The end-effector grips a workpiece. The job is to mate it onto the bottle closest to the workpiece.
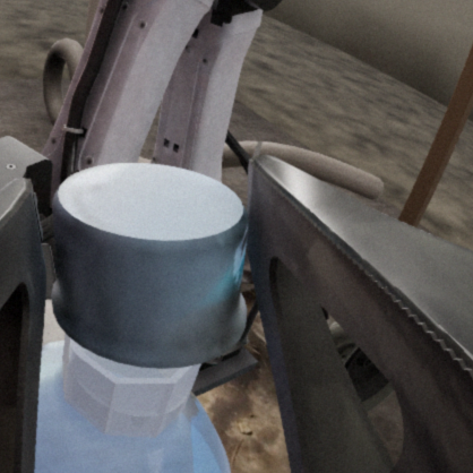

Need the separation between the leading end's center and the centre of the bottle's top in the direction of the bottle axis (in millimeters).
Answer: 12.7 mm
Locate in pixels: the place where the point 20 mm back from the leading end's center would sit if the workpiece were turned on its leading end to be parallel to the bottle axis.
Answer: (173, 210)
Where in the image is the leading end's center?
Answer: (148, 304)
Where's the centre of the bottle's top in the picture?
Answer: (137, 330)
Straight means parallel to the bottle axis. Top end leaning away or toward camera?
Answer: away
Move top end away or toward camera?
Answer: toward
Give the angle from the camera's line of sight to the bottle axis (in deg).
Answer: 45°
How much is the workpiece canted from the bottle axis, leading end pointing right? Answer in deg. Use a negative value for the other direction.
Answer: 8
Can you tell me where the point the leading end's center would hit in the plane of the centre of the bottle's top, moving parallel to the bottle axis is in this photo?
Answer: (136, 353)
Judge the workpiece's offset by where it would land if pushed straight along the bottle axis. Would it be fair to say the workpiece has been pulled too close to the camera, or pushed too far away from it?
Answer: pulled
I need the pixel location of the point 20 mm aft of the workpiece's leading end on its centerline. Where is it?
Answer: (158, 201)
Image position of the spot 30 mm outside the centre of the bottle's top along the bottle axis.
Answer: (169, 204)
